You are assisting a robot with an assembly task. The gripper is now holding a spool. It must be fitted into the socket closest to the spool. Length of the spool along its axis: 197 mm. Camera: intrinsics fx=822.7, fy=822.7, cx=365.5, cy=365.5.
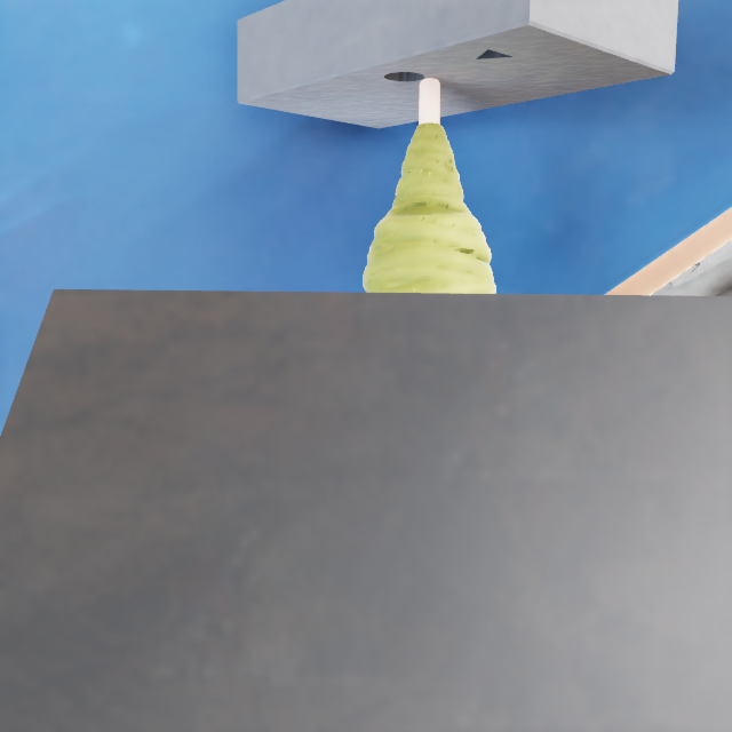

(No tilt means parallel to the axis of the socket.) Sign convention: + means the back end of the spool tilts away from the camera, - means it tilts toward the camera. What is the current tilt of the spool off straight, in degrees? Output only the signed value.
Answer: -10
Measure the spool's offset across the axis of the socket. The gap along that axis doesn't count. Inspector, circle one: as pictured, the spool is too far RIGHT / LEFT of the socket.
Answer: Right
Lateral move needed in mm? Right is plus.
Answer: -5 mm
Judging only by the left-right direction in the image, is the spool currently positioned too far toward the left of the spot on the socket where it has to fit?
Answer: No
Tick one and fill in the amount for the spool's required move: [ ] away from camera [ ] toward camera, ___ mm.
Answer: Toward camera, 2 mm
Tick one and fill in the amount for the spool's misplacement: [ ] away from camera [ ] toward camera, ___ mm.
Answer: Away from camera, 2 mm
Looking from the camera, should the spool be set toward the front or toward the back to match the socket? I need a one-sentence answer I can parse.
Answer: It should be set toward the front.
